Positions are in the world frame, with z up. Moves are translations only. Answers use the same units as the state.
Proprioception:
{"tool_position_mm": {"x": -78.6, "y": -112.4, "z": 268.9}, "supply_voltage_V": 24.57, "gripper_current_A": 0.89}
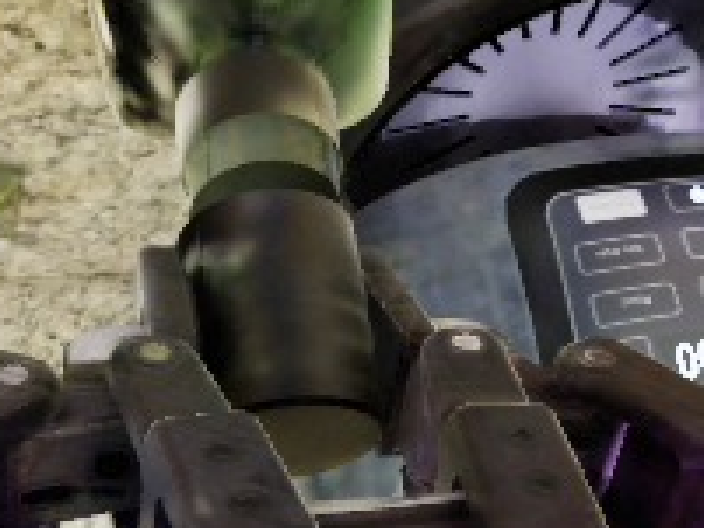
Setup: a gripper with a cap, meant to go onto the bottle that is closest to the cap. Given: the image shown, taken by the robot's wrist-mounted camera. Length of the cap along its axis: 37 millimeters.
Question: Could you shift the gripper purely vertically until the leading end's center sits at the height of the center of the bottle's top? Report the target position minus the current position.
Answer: {"x": 0.0, "y": 0.0, "z": -8.8}
